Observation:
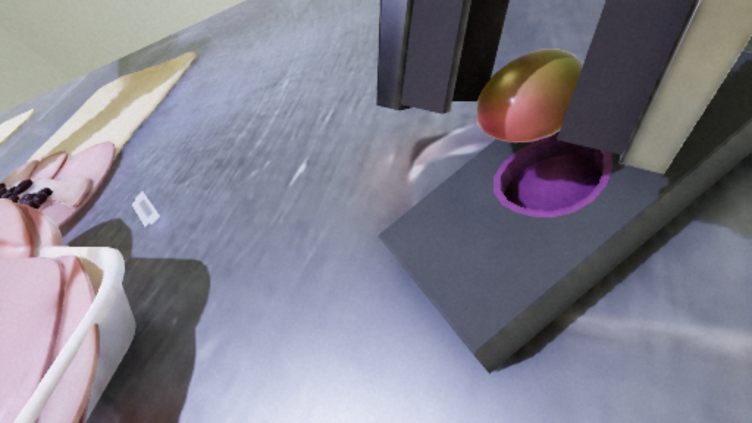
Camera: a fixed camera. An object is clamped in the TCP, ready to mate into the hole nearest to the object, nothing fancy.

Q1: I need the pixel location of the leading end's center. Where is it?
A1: (532, 109)
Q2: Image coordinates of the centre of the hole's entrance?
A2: (550, 171)
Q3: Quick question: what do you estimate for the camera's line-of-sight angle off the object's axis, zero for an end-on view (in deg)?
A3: 52
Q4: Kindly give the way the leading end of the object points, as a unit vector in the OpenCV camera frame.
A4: [0.38, 0.59, 0.71]
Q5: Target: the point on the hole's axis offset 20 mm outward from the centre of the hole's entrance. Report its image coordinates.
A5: (544, 100)
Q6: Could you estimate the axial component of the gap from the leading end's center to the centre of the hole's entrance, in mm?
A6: 18.0
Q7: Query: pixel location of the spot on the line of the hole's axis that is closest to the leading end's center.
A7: (545, 108)
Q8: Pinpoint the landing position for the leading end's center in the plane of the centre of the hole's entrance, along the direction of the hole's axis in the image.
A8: (539, 170)
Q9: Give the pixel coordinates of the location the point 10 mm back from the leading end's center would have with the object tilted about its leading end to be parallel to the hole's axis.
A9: (526, 63)
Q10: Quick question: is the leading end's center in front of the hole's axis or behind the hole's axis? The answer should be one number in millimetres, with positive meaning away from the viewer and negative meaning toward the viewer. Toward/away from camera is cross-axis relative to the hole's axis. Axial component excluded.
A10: +0.6
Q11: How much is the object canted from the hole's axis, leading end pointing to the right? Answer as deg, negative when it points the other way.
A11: -2
